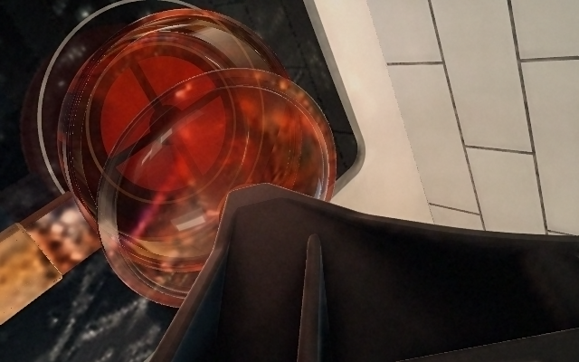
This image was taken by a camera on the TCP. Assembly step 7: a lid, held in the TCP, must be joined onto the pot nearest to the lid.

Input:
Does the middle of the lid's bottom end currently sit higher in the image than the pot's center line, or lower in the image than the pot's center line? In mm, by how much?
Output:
14 mm lower

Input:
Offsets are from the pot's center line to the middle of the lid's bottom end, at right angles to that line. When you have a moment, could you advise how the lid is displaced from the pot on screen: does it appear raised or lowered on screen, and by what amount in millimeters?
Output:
Lowered, 14 mm

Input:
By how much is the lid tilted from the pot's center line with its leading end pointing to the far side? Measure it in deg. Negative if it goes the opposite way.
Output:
2

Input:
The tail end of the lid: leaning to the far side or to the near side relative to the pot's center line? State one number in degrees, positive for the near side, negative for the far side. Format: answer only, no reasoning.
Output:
2

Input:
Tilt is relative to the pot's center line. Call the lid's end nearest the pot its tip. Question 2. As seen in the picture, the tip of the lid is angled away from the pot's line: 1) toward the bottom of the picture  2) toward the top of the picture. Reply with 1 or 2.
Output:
2

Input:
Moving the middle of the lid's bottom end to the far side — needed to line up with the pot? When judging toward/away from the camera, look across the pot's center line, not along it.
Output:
No

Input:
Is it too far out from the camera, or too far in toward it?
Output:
Too far out from the camera, 6 mm.
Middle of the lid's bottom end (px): [229, 195]
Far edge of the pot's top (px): [292, 172]
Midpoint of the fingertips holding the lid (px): [262, 218]
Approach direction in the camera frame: [-0.64, -0.16, 0.75]
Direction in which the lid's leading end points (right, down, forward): [-0.52, -0.39, 0.76]
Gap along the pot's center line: 14 mm
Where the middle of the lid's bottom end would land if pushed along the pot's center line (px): [207, 188]
